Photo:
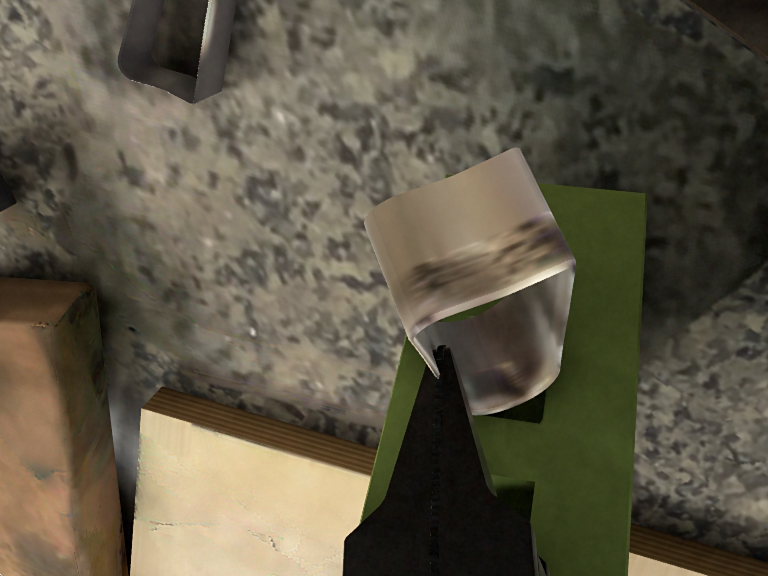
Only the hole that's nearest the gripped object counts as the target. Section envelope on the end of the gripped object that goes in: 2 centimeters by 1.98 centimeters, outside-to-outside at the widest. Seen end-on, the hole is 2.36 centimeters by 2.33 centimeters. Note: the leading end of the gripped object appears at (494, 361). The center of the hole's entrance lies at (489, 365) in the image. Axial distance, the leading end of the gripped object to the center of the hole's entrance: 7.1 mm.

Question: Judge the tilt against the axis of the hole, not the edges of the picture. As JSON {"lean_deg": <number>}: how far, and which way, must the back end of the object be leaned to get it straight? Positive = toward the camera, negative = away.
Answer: {"lean_deg": -16}
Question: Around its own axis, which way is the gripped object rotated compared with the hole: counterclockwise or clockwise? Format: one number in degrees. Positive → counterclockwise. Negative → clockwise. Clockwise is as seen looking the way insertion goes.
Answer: 30
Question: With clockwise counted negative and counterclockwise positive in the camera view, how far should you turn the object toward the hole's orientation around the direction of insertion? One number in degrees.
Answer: -30°
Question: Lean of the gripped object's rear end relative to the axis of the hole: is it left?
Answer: Yes
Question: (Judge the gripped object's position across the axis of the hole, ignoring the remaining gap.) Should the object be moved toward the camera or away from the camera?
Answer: away from the camera
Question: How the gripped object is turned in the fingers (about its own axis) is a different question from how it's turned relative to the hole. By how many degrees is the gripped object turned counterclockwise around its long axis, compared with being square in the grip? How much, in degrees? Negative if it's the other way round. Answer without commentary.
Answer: 17
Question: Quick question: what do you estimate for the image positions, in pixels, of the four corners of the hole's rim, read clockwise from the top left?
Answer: (442, 312), (554, 326), (542, 424), (421, 406)
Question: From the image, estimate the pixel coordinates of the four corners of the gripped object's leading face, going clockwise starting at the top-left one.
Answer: (453, 326), (497, 308), (537, 398), (491, 416)
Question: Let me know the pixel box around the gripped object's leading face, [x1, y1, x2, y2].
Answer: [453, 308, 537, 416]
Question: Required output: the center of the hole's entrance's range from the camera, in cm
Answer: 17.8 cm
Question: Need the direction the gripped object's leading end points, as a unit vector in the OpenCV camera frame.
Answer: [0.19, 0.38, 0.91]
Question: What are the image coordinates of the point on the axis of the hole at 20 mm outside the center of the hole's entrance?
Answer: (491, 306)
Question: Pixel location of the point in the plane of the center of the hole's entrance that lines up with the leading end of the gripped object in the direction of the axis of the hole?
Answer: (493, 380)
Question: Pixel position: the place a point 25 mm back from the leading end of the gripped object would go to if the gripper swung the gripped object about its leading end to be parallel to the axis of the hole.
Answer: (496, 281)
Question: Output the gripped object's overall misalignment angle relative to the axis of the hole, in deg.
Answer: 17
